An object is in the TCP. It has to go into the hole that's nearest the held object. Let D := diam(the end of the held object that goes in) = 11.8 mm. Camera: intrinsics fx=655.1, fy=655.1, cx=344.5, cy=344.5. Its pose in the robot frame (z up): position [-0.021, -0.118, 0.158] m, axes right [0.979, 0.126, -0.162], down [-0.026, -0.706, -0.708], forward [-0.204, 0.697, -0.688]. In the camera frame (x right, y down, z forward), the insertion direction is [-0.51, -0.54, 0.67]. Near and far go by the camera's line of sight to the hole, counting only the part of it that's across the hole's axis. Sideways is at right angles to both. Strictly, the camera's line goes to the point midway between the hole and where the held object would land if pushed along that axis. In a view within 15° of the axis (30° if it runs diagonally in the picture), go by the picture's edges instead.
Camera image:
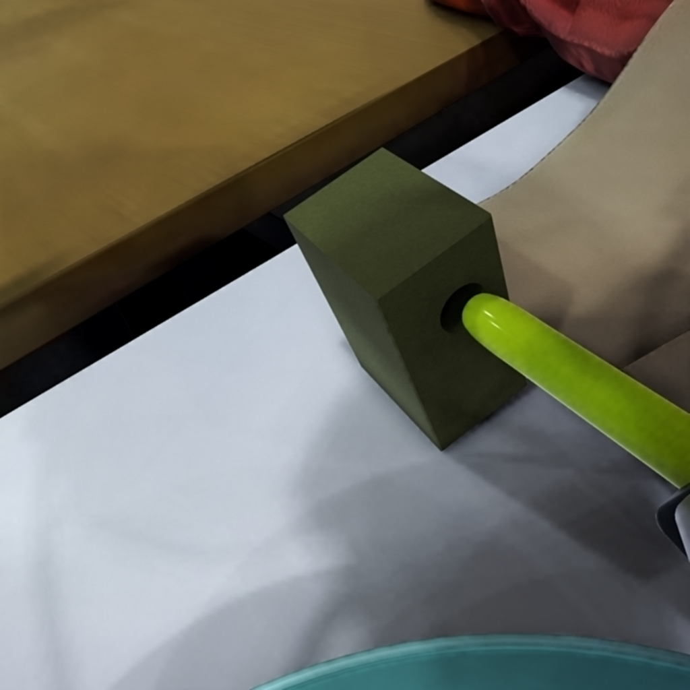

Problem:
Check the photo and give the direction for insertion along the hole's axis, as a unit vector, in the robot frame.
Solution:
[-0.62, 0.78, 0.00]
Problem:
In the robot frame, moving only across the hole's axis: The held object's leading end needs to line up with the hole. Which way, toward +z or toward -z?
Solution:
-z
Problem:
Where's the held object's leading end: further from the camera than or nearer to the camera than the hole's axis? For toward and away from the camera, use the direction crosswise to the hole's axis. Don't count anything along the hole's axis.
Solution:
nearer
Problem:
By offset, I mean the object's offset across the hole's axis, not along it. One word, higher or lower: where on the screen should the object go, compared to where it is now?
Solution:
lower
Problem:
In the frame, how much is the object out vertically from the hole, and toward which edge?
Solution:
1.5 mm, toward the top edge
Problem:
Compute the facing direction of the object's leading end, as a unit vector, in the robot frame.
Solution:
[-0.67, 0.74, -0.01]
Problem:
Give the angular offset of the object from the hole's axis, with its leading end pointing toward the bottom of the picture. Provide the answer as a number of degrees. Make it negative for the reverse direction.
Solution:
3
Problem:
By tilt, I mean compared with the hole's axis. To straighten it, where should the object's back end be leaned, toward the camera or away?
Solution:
It should be leaned toward the camera.
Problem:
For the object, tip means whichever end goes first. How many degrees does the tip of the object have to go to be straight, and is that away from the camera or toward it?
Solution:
2°, away from the camera
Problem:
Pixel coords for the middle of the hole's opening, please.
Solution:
[463, 308]
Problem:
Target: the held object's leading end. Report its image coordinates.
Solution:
[473, 308]
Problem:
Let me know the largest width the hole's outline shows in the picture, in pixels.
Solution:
58 px
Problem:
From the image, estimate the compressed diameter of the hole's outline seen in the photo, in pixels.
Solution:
35 px
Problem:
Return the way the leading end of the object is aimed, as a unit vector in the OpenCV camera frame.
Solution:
[-0.56, -0.50, 0.66]
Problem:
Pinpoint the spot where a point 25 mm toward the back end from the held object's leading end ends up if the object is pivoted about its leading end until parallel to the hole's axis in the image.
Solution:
[550, 367]
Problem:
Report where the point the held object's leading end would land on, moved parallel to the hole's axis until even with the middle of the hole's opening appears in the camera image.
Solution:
[462, 299]
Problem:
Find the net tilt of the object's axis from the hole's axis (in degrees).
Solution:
4°
